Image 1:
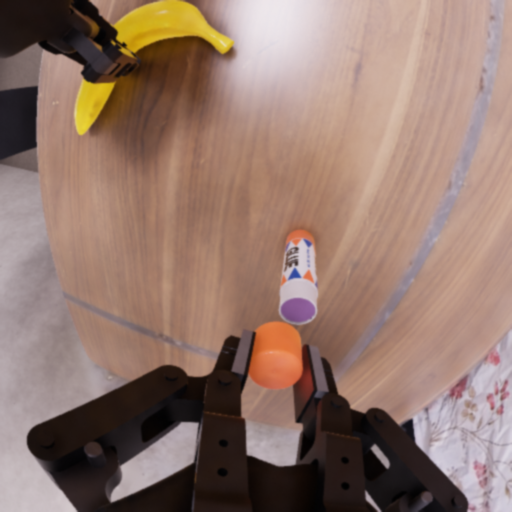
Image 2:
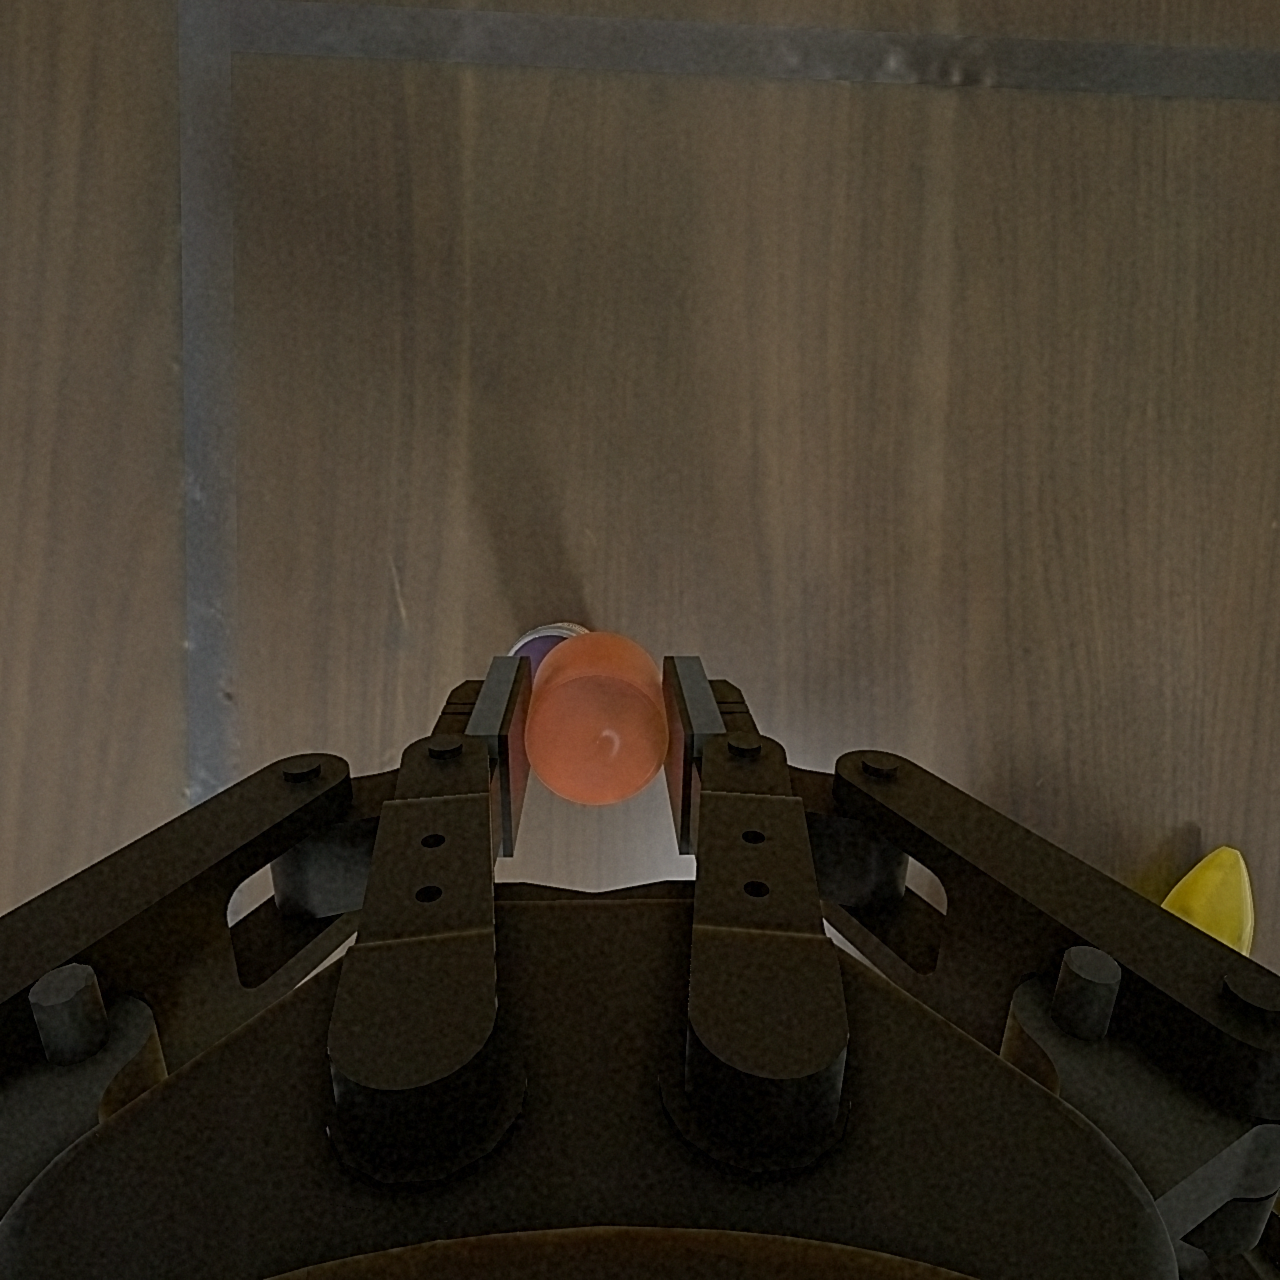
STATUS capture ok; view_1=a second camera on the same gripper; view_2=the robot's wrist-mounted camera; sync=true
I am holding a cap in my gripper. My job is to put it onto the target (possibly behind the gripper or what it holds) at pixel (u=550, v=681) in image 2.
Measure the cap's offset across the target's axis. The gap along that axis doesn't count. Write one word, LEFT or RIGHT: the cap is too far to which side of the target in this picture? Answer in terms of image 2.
RIGHT
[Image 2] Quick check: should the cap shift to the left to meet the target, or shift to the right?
It should shift to the left.
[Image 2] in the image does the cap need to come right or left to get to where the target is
left
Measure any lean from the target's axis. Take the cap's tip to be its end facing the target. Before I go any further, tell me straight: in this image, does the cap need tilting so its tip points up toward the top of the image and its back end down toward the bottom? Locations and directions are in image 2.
No
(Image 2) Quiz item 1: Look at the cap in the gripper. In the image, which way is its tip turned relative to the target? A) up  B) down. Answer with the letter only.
A
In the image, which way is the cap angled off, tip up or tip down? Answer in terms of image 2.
Tip up
